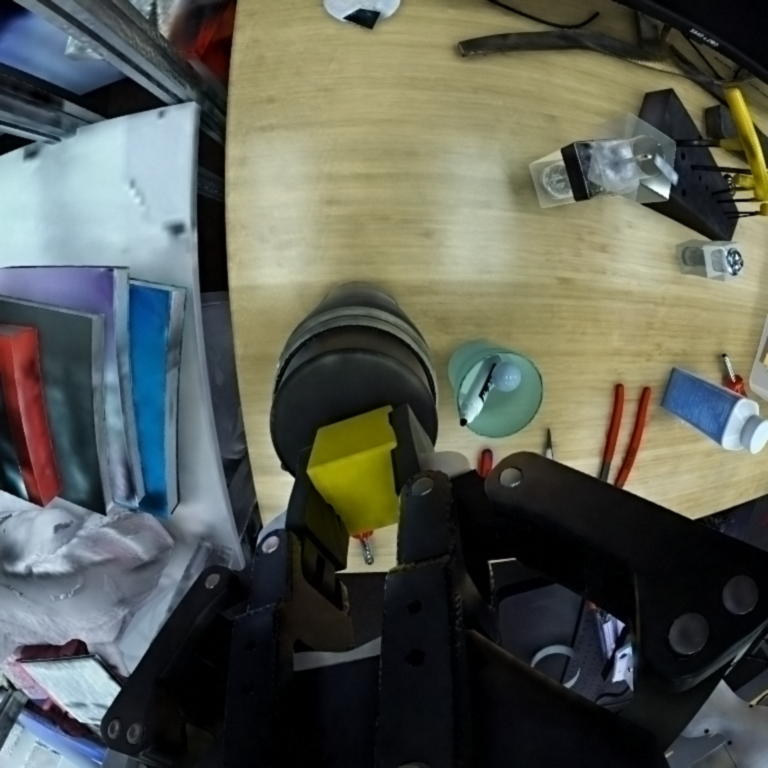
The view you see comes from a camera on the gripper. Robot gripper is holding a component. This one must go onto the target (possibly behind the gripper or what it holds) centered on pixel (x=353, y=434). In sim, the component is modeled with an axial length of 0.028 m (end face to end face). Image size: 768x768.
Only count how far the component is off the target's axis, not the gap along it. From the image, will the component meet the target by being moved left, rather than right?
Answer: Yes
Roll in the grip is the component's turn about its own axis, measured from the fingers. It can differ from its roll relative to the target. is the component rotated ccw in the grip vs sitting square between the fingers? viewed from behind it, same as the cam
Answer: no
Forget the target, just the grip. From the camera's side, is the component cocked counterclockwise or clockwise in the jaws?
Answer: clockwise
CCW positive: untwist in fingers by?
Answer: +6°
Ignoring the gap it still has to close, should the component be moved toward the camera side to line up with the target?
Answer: Yes
